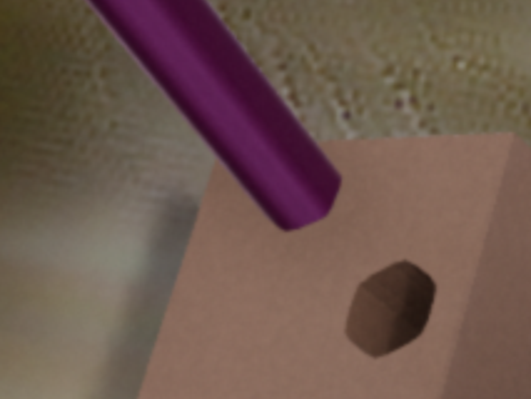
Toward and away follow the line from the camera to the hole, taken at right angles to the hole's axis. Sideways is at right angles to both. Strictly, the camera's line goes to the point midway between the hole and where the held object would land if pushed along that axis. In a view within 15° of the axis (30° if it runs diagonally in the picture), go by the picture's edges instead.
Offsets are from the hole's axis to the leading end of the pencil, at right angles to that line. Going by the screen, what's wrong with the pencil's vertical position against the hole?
It's high

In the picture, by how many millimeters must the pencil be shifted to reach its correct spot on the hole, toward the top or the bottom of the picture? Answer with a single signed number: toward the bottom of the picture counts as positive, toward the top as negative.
+3.2 mm

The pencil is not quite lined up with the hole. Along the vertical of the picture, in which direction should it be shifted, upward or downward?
Downward

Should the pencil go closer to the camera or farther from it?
Closer

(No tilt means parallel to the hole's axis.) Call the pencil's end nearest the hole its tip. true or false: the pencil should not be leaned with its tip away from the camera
true

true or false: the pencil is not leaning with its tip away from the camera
false

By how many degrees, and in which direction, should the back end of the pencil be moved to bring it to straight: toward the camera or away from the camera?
2°, away from the camera

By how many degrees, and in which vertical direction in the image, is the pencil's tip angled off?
9° down

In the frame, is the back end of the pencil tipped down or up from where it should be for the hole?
up

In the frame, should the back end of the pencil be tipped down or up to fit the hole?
down
